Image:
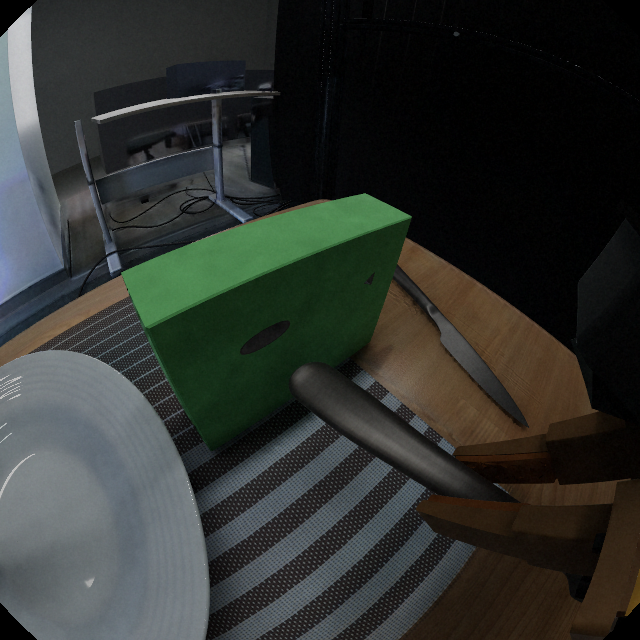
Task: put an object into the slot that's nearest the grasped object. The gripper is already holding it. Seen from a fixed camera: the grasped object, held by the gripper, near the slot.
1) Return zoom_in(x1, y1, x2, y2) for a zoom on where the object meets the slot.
zoom_in(230, 280, 500, 550)
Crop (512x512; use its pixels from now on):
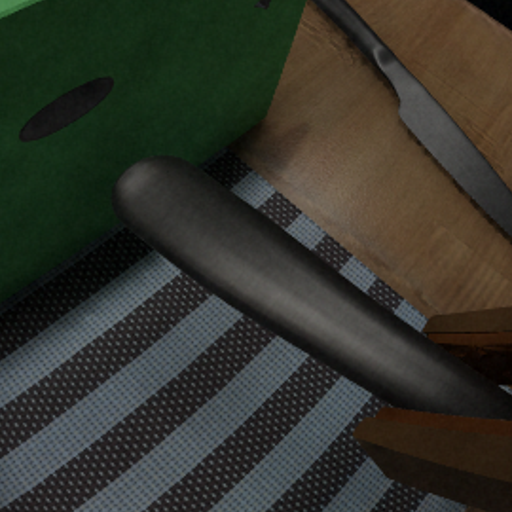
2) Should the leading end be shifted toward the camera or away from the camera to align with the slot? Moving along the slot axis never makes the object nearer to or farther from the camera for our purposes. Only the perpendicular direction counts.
toward
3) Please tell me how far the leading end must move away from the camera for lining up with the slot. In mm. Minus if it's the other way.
-5.8
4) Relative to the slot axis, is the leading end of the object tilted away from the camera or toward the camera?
away
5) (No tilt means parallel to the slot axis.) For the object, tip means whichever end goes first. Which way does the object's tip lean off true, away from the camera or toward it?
Away
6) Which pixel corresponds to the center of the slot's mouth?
[68, 108]
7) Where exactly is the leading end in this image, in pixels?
[128, 169]
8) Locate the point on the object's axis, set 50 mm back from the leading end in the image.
[332, 321]
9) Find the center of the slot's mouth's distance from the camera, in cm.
11.7 cm
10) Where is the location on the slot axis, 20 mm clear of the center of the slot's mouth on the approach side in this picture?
[129, 172]
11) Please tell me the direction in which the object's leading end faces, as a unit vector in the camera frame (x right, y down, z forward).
[-0.72, -0.46, 0.52]
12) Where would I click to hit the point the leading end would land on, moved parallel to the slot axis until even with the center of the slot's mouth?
[79, 118]
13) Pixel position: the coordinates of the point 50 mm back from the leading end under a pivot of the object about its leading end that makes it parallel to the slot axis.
[313, 345]
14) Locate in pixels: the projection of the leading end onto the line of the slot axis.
[119, 161]
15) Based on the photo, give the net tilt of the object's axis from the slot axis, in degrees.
8 deg
